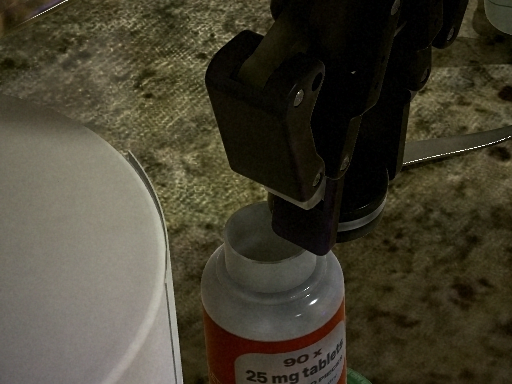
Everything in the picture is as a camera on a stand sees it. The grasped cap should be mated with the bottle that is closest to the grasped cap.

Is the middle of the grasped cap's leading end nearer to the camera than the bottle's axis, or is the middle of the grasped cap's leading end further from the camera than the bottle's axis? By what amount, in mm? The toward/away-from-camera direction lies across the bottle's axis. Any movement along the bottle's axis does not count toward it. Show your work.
Leading end at [325, 202], bottle at [269, 231]
Gap along the axis ≈ 11.1 mm
Pushed straight on, it lands at [326, 226]
Its miss has a component of 2.6 px further from the camera
Scale that way ≈ 2.01 px/mm
Offset = 2.6 / 2.01 = 1.3 mm
Answer: further, 1.3 mm

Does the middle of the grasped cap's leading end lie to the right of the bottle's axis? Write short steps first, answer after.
Leading end at [325, 202], bottle at [269, 231]
Gap along the axis ≈ 11.1 mm
Pushed straight on, it lands at [326, 226]
Its miss has a component of 57.8 px to the right
Scale that way ≈ 2.92 px/mm
Offset = 57.8 / 2.92 = 19.8 mm
Answer: yes

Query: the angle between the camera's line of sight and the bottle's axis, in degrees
46°

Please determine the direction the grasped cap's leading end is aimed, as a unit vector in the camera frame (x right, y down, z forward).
[-0.06, 0.72, 0.69]

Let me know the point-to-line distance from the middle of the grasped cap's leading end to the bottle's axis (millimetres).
19.8 mm
